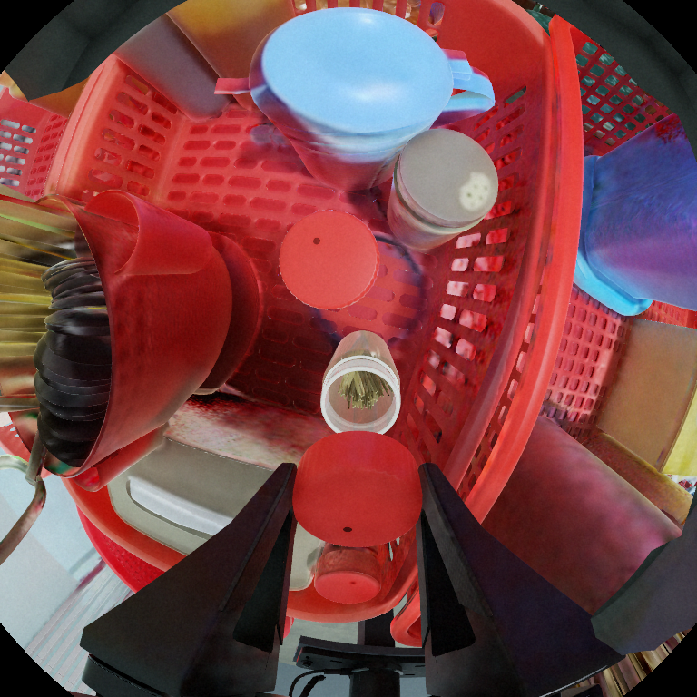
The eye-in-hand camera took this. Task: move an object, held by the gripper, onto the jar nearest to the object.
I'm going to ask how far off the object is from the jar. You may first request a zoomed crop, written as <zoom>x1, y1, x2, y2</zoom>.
<zoom>240, 340, 480, 580</zoom>
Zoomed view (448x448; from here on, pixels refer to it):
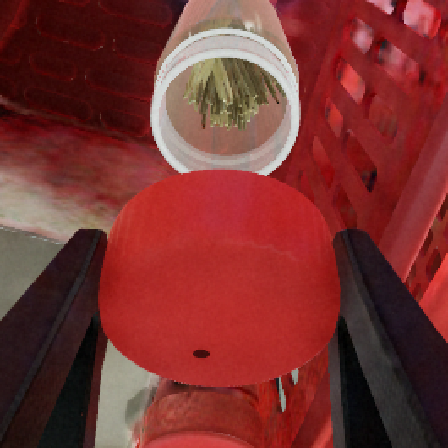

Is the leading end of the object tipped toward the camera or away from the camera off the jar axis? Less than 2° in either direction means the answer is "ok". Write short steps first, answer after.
If it were straight, the object would be seen about 35° from end-on
It's seen about 44° from end-on
Its rear end leans 44 - 35 = 9° away from the camera, so its leading end points toward the camera
Answer: toward

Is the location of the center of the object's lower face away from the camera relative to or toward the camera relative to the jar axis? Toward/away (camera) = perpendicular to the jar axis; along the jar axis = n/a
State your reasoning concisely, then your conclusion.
Leading end at (220, 258), jar at (224, 122)
Gap along the axis ≈ 32.0 mm
Pushed straight on, it lands at (223, 182)
Its miss has a component of 60.4 px away from the camera
Scale that way ≈ 3.86 px/mm
Offset = 60.4 / 3.86 = 15.6 mm
Answer: away

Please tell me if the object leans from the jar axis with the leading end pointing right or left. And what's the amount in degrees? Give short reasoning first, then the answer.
Leading end at (220, 258)
10 mm back along its center line: (219, 297)
If it were straight, that would be at (218, 290)
The difference has a component of 1.2 px right
At about 5.73 px/mm, that's 1.2 / 5.73 = 0.2 mm
Its rear end leans asin(0.2 / 10) = 1° that way, so its leading end points left
Answer: left, 1°

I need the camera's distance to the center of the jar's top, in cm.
13.2 cm

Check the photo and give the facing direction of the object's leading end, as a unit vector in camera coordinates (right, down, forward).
[0.04, -0.34, 0.94]

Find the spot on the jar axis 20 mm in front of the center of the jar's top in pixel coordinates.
(223, 158)

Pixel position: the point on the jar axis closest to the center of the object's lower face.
(221, 187)
